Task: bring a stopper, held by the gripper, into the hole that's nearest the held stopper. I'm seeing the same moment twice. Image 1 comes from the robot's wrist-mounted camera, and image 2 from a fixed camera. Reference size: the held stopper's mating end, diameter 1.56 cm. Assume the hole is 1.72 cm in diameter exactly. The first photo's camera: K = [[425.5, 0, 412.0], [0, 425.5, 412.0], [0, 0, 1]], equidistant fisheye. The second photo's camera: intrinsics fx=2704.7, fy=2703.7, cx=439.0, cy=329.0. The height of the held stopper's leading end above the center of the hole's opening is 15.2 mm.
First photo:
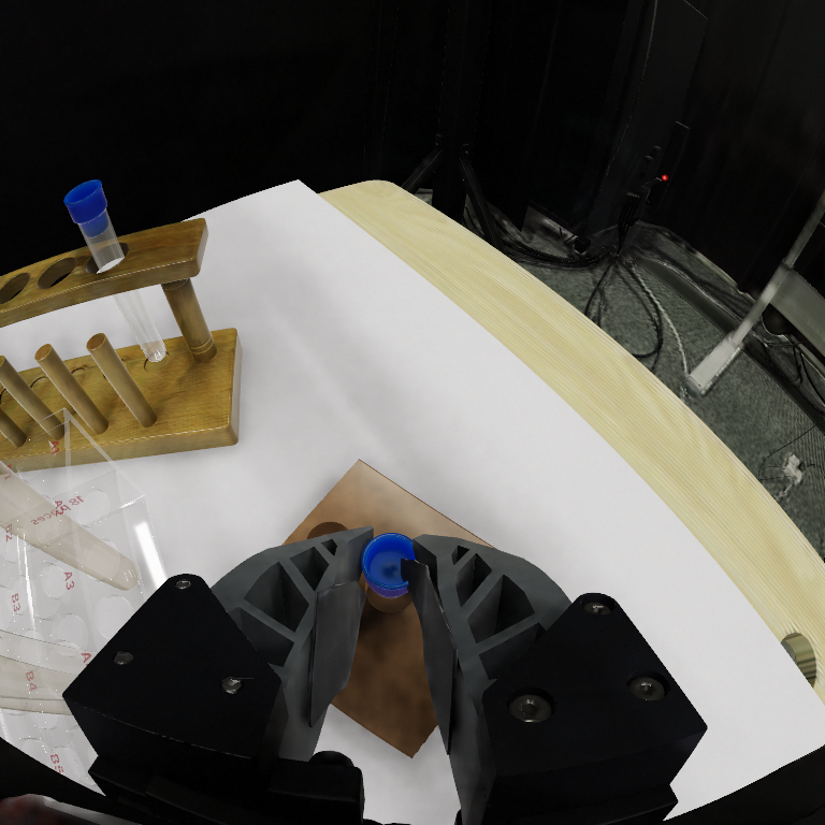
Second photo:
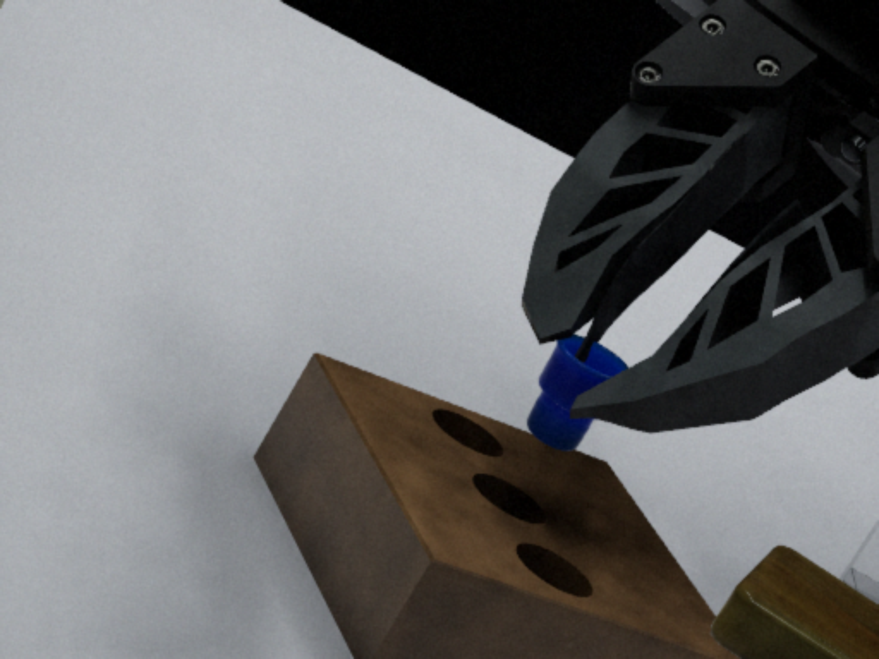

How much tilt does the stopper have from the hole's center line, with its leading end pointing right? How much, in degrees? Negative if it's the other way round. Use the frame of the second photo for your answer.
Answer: 2
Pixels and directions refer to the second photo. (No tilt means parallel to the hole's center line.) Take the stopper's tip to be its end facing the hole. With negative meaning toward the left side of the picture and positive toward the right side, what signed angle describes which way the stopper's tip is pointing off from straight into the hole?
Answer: +2°
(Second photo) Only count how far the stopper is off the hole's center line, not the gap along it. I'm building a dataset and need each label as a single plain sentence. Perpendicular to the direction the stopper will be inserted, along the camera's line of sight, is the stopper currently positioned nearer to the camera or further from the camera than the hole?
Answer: It is positioned further from the camera.
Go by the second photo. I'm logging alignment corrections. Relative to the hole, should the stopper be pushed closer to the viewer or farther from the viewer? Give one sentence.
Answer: It should be pushed closer to the viewer.
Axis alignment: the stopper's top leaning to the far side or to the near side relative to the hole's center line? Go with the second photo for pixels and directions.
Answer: Near side
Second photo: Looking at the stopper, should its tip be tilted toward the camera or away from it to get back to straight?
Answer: toward
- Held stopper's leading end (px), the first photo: (390, 581)
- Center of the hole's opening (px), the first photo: (390, 588)
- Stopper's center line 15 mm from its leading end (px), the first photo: (391, 565)
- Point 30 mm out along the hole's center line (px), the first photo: (391, 566)
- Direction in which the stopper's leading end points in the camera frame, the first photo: [-0.07, 0.64, 0.76]
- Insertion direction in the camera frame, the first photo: [-0.06, 0.58, 0.81]
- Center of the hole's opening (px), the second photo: (509, 498)
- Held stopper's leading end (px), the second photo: (549, 437)
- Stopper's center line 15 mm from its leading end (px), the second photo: (584, 375)
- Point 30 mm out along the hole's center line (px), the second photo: (584, 376)
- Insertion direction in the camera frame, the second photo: [-0.49, 0.82, 0.28]
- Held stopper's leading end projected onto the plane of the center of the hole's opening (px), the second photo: (512, 498)
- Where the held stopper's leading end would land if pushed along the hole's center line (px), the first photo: (390, 591)
